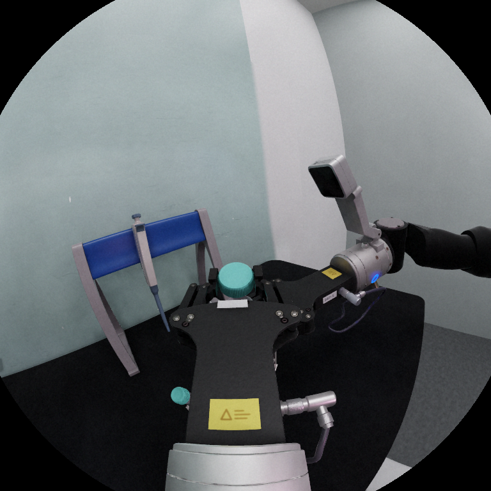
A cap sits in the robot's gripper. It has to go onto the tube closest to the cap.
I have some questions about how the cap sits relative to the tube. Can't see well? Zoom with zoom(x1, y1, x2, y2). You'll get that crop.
zoom(180, 240, 280, 340)
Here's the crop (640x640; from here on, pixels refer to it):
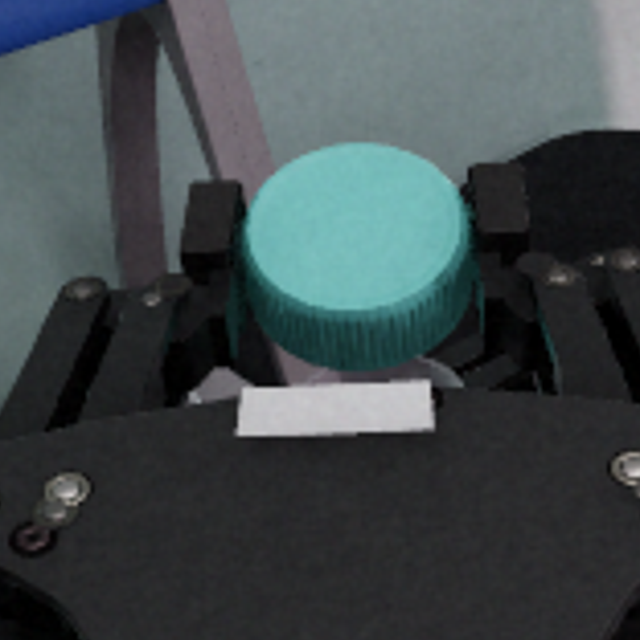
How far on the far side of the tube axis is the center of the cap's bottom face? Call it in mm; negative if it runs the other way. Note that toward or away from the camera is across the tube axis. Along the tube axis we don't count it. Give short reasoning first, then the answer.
Bottom at x=360, y=277, tube at x=375, y=402
Gap along the axis ≈ 19.9 mm
Pushed straight on, it lands at x=376, y=383
Its miss has a component of 19.2 px further from the camera
Scale that way ≈ 3.6 px/mm
Offset = 19.2 / 3.6 = 5.3 mm
=> 5.3
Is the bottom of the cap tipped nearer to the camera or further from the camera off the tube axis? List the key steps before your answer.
If it were straight, the cap would be seen about 60° from end-on
It's seen about 36° from end-on
Its upper end leans 60 - 36 = 24° nearer to the camera, so its bottom points further from the camera
=> further
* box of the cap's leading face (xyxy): [249, 192, 472, 372]
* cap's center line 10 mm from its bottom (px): x=355, y=238
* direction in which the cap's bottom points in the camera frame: [0.03, 0.73, 0.68]
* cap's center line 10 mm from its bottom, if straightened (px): x=352, y=220
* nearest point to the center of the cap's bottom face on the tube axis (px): x=359, y=295
